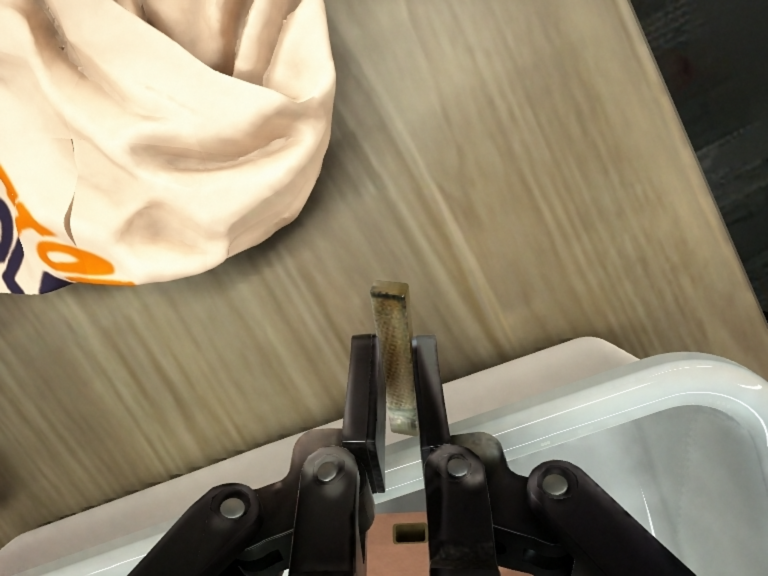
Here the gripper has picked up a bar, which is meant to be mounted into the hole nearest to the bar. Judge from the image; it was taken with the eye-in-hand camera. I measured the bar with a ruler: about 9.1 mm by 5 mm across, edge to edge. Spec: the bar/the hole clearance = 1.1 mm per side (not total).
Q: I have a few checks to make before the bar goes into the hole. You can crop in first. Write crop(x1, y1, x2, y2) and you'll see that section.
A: crop(200, 296, 480, 576)
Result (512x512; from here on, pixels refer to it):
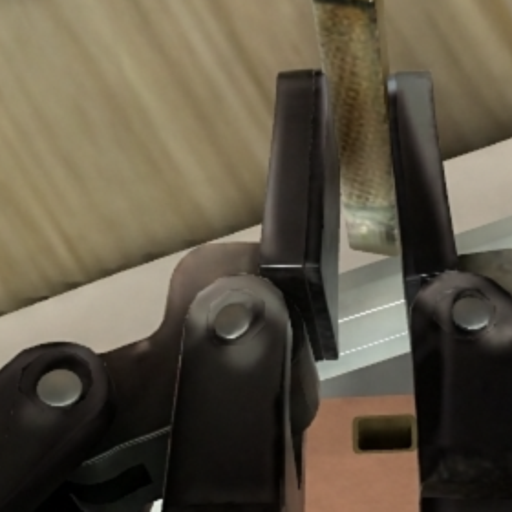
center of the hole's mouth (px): [384, 433]
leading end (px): [376, 242]
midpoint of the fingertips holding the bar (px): [362, 111]
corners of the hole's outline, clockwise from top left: [357, 419], [410, 416], [412, 448], [357, 451]
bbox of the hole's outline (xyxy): [357, 416, 412, 451]
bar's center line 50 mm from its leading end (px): [352, 37]
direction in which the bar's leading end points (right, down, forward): [0.10, 0.75, 0.66]
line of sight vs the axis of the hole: 32 deg
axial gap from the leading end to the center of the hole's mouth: 60.1 mm
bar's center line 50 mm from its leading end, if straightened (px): [357, 6]
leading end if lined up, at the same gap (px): [366, 233]
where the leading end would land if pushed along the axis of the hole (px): [393, 443]

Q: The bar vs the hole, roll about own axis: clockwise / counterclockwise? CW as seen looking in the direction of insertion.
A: clockwise

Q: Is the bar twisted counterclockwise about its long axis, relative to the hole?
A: no

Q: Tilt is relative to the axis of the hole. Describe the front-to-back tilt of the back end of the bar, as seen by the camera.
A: Leaning toward the camera

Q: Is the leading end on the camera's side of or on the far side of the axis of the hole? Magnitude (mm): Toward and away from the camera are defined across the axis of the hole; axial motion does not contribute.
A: camera's side, 2.4 mm

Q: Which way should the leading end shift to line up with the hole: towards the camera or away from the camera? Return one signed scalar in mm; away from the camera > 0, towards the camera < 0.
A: 2.4

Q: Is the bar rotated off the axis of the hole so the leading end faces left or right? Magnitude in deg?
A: right, 1 deg

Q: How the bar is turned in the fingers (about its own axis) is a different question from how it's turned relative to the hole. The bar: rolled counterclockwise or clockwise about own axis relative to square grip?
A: clockwise

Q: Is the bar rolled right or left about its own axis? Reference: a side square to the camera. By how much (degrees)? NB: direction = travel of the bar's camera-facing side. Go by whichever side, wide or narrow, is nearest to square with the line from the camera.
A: left, 19 deg
